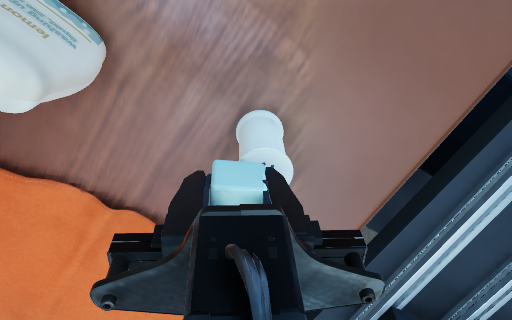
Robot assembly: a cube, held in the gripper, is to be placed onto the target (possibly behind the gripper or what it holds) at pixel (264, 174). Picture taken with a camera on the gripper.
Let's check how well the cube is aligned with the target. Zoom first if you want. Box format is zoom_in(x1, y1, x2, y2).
zoom_in(140, 50, 350, 260)
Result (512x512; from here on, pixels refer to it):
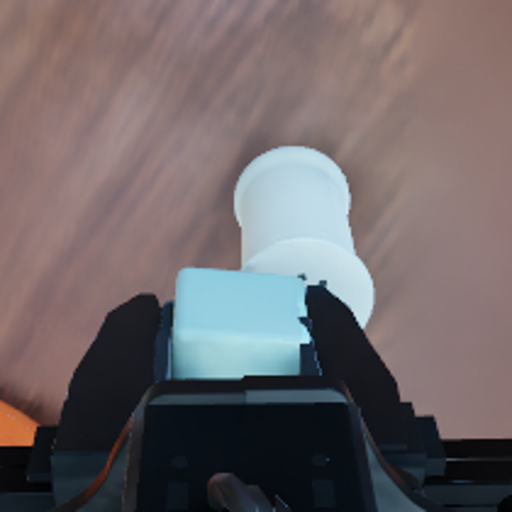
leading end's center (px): (236, 321)
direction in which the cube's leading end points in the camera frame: [-0.06, -0.49, 0.87]
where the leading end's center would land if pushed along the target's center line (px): (236, 303)
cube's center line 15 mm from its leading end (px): (237, 364)

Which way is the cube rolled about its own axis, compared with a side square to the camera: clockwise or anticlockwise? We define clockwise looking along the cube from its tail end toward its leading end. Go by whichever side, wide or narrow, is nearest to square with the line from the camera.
clockwise
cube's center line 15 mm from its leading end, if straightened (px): (236, 365)
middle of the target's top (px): (303, 302)
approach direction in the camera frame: [-0.04, -0.50, 0.87]

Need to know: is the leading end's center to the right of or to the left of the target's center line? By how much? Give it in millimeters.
left, 13.9 mm

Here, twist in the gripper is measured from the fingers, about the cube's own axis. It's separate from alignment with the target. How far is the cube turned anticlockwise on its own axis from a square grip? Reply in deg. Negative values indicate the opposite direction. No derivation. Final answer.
-5
